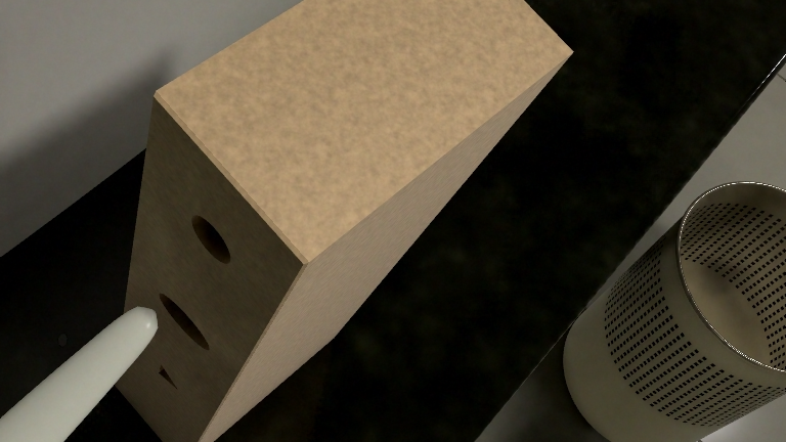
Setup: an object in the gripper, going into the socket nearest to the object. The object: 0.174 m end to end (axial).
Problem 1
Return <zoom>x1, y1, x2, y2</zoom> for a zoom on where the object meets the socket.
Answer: <zoom>0, 122, 320, 442</zoom>
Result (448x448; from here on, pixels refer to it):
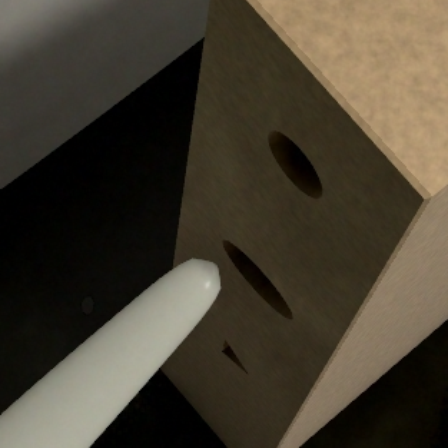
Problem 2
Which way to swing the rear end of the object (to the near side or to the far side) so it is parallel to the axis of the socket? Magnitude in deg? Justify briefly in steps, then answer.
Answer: If it were straight, the object would be seen about 76° from end-on
It's seen about 103° from end-on
Its rear end leans 103 - 76 = 27° to the far side, so its leading end points to the near side
Final answer: 27 degrees to the near side
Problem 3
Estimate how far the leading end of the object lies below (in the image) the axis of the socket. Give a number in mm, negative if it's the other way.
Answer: -4.9
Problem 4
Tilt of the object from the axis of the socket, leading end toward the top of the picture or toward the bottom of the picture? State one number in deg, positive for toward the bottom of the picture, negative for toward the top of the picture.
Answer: -7
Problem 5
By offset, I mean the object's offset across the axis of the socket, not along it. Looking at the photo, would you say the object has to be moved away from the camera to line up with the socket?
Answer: No
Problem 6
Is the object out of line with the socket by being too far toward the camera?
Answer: No
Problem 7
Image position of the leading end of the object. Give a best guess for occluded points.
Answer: (215, 264)
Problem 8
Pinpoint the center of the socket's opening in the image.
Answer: (257, 279)
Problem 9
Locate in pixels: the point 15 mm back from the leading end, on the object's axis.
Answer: (133, 345)
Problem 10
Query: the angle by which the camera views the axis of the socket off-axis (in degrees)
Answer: 75
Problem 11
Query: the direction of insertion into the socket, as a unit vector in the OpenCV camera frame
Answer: [0.68, -0.56, 0.47]
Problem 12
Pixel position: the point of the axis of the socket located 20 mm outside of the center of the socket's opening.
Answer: (130, 377)
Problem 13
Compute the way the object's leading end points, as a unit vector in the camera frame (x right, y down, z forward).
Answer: [0.71, -0.70, 0.01]
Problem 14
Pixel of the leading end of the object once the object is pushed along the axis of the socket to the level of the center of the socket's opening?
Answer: (232, 252)
